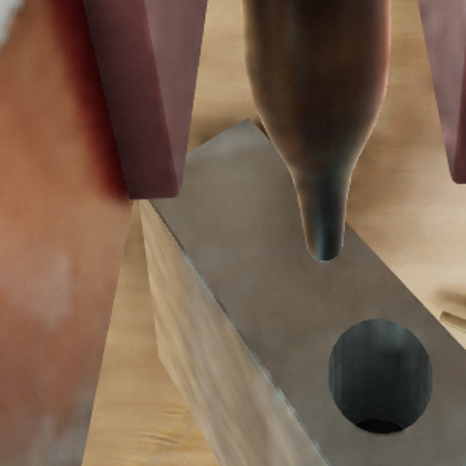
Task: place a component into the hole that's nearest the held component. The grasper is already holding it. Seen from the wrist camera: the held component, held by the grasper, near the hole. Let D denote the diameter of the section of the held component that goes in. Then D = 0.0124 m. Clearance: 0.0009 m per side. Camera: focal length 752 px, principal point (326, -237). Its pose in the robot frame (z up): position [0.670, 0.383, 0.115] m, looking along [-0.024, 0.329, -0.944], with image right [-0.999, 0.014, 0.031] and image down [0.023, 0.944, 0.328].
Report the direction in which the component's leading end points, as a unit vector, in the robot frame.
[-0.01, 1.00, -0.03]

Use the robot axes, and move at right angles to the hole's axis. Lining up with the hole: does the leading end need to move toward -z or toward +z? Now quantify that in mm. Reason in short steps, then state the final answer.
Move to the right ≈ 7.3 mm, along [-1.00, 0.00, 0.06]
Move further from the camera ≈ -2.4 mm, along [-0.06, 0.00, -1.00]
z: 7.3 × 0.06 + -2.4 × -1.0 = 2.8 mm
Final answer: +z, 2.8 mm

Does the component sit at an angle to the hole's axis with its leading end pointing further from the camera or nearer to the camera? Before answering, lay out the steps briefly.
Leading end at (324, 249)
30 mm back along its center line: (318, 68)
If it were straight, that would be at (321, 61)
The difference has a component of 6.4 px nearer to the camera
At about 6.09 px/mm, that's 6.4 / 6.09 = 1.1 mm
Its rear end leans asin(1.1 / 30) = 2° that way, so its leading end points further from the camera
Final answer: Further

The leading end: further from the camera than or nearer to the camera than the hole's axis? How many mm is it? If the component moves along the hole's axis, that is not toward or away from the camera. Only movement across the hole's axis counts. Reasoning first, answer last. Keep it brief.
Leading end at (324, 249), hole at (380, 372)
Gap along the axis ≈ 19.6 mm
Pushed straight in, it lands at (326, 352)
Its miss has a component of 18.5 px further from the camera
Scale that way ≈ 7.89 px/mm
Offset = 18.5 / 7.89 = 2.3 mm
Final answer: Further, 2.3 mm

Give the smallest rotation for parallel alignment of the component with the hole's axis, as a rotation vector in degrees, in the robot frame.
[2, 0, -1]
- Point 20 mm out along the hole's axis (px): (381, 265)
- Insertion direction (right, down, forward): [0.01, 0.94, 0.33]
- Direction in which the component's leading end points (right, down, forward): [0.02, 0.93, 0.36]
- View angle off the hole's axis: 32°
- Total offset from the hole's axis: 7.7 mm
